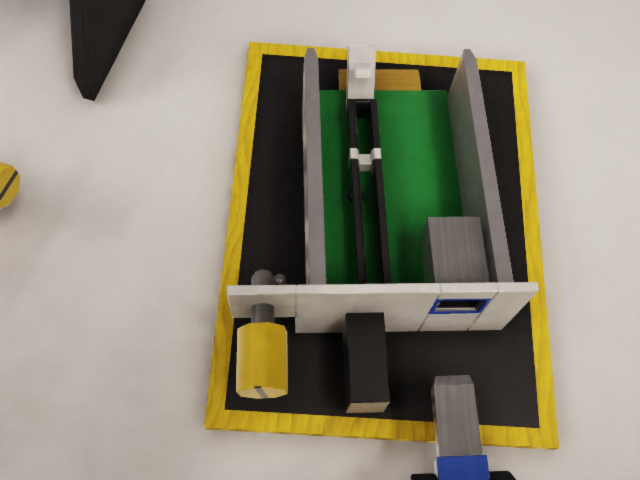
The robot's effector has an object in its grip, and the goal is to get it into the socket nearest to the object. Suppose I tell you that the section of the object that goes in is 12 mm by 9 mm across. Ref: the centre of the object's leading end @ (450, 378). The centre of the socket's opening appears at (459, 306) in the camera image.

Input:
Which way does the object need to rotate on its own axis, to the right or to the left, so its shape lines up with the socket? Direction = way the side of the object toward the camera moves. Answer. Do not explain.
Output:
right
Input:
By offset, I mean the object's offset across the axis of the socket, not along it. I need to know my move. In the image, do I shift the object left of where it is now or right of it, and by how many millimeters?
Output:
Right of it, 5.1 mm
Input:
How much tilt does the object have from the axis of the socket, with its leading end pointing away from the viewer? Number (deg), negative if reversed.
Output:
0
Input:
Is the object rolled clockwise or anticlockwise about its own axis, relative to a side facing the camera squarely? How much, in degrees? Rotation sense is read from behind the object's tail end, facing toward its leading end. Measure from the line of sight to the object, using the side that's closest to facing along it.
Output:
clockwise, 6 deg
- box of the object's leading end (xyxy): [431, 374, 470, 381]
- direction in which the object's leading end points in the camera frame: [-0.02, -0.91, 0.42]
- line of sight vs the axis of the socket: 71 deg
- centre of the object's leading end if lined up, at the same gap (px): (468, 375)
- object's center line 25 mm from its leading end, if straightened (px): (460, 465)
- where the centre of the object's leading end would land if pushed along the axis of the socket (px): (443, 310)
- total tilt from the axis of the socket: 1 deg
